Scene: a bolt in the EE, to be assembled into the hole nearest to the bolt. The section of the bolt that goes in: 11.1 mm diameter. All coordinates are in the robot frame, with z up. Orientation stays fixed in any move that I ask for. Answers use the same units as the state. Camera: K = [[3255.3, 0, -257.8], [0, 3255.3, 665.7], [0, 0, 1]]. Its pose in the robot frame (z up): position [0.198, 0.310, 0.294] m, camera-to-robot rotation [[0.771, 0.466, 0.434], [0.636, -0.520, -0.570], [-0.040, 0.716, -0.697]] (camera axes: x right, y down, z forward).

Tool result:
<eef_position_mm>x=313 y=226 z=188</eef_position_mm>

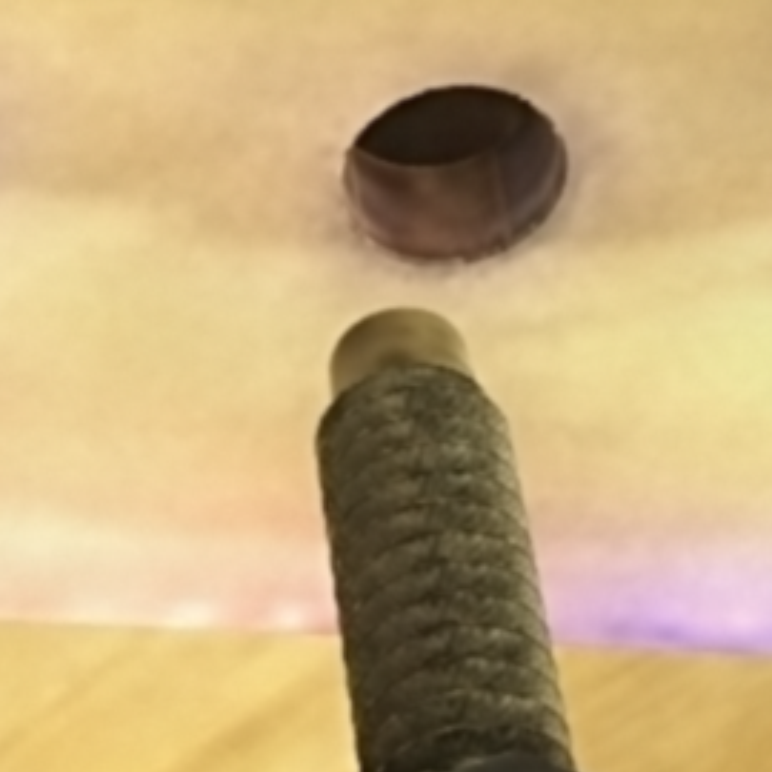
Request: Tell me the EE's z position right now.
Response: 188
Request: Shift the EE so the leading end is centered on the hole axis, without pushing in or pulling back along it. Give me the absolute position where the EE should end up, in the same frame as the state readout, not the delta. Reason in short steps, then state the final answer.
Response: Now at x=313 y=226 z=188
Move by x=5 y=3 z=0
x: 313 + 5 = 318
y: 226 + 3 = 229
z: 188 + 0 = 188
Answer: x=318 y=229 z=188
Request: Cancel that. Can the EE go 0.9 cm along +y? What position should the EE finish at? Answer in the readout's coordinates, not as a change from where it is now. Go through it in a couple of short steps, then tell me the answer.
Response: Now at x=313 y=226 z=188
Move by x=0 y=9 z=0
x: 313 + 0 = 313
y: 226 + 9 = 235
z: 188 + 0 = 188
Answer: x=313 y=235 z=188
